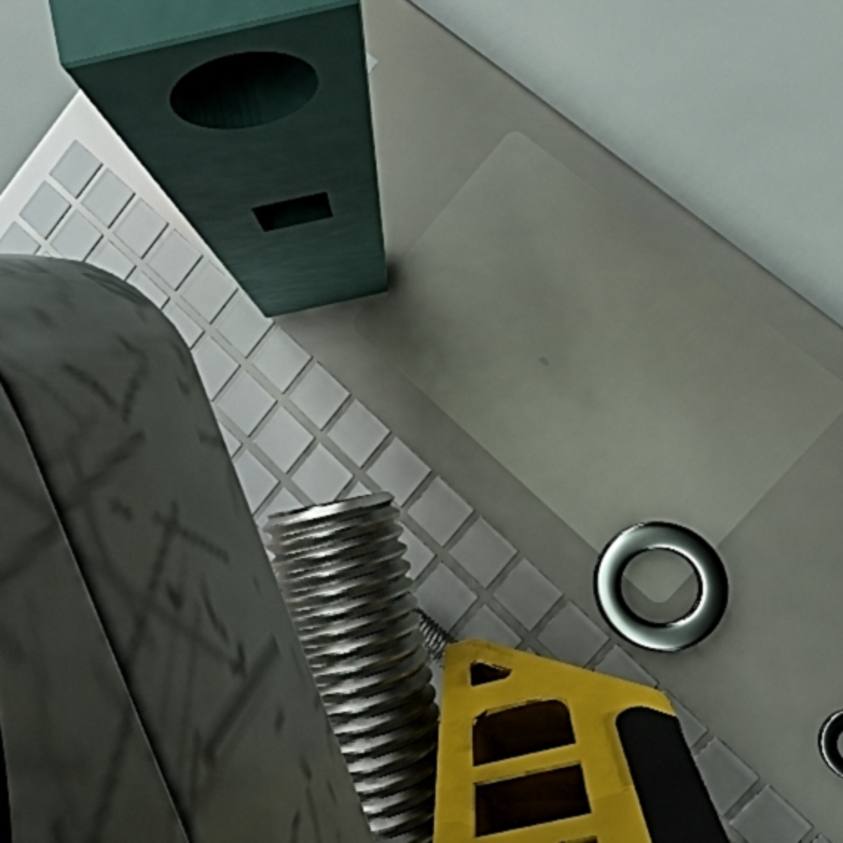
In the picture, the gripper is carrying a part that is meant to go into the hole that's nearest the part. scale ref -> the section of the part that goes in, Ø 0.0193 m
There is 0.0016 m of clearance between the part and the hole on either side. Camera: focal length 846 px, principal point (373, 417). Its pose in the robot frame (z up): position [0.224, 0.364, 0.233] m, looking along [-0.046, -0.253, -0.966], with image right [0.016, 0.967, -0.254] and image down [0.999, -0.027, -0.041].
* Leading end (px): (327, 502)
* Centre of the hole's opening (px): (245, 93)
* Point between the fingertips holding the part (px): (363, 694)
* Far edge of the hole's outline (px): (252, 127)
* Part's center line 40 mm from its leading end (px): (383, 792)
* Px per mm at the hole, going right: 6.7
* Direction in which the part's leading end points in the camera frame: [-0.19, -0.98, 0.08]
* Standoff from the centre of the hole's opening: 62.4 mm
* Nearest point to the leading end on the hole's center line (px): (329, 502)
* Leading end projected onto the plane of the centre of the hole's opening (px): (241, 84)
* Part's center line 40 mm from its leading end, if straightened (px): (387, 793)

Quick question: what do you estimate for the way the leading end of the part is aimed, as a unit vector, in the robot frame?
[-0.98, -0.18, 0.01]

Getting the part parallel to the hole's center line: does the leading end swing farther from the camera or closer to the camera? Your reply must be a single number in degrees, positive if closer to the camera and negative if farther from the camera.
-1

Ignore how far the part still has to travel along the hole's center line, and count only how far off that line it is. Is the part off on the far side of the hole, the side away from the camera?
No

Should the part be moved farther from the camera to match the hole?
Yes

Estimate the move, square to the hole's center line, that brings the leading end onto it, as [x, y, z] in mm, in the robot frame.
[0.1, -0.6, -2.7]

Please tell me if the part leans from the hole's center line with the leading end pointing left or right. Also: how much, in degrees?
Right, 1 degree

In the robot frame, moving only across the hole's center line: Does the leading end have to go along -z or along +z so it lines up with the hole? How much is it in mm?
-z, 2.7 mm

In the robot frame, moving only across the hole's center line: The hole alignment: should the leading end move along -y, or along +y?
-y
